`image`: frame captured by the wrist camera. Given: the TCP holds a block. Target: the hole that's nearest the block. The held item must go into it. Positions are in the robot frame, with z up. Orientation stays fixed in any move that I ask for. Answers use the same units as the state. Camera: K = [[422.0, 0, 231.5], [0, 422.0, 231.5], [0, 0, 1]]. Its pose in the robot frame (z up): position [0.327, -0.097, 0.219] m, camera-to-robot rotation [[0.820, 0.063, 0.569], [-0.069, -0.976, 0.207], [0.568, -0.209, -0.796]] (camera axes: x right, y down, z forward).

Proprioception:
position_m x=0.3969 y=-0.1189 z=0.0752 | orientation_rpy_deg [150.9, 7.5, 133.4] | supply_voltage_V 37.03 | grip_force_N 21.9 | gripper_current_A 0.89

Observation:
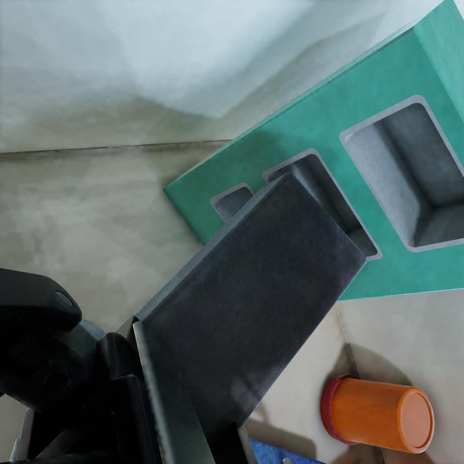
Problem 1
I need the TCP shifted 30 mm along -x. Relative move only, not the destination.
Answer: x=-0.0300 y=0.0000 z=0.0000
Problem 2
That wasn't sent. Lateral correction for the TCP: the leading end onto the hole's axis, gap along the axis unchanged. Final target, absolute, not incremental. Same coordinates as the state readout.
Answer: x=0.3969 y=-0.1189 z=0.0755
